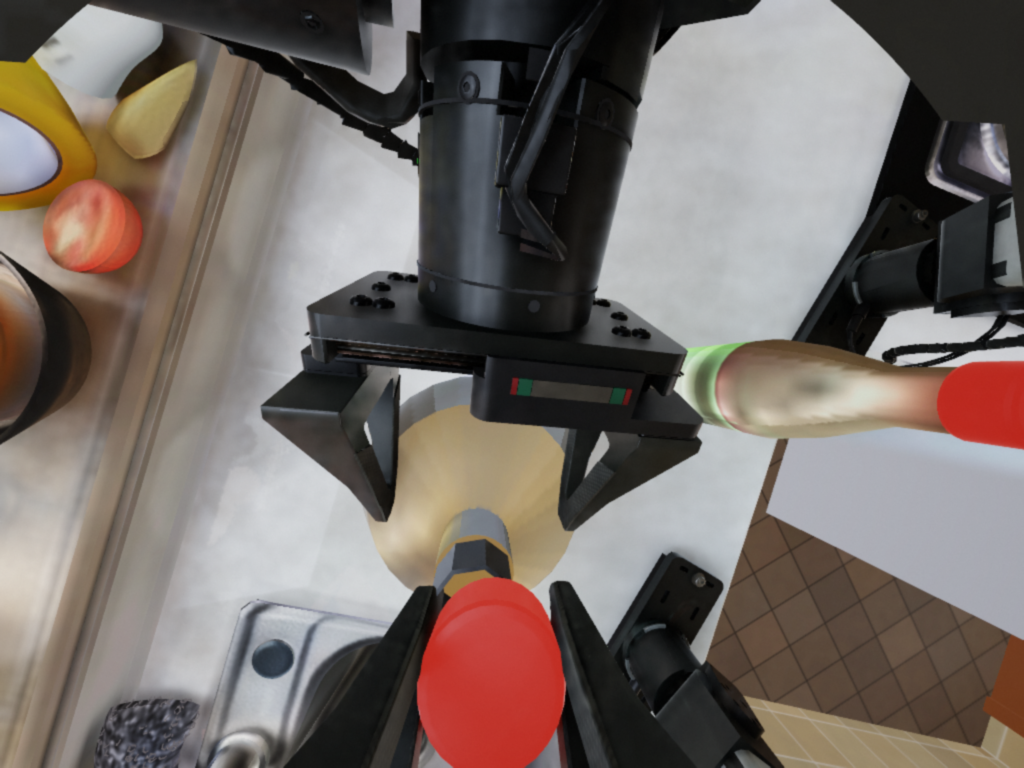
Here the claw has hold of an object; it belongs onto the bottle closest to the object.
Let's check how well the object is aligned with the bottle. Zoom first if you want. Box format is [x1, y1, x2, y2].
[340, 498, 610, 768]
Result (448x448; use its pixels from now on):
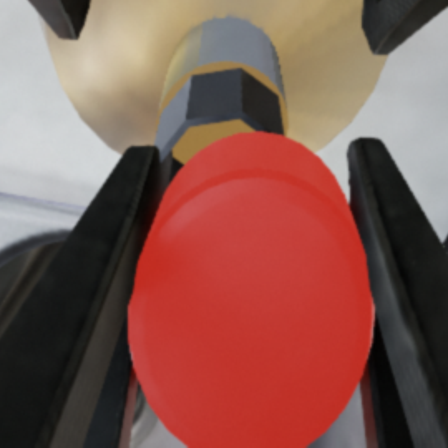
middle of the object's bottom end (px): [253, 237]
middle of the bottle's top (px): [221, 181]
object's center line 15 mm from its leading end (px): [252, 293]
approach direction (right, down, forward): [-0.10, -0.04, 0.99]
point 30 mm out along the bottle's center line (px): [217, 343]
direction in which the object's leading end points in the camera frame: [-0.04, 0.24, 0.97]
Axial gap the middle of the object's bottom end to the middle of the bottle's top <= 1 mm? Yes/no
no
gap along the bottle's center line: 1.3 cm
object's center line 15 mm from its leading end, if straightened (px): [258, 326]
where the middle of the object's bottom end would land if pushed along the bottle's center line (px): [250, 181]
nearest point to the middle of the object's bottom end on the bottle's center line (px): [220, 237]
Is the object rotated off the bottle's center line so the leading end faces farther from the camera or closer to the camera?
farther
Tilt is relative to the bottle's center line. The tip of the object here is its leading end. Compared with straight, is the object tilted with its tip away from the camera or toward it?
It's tilted with its tip away from the camera.
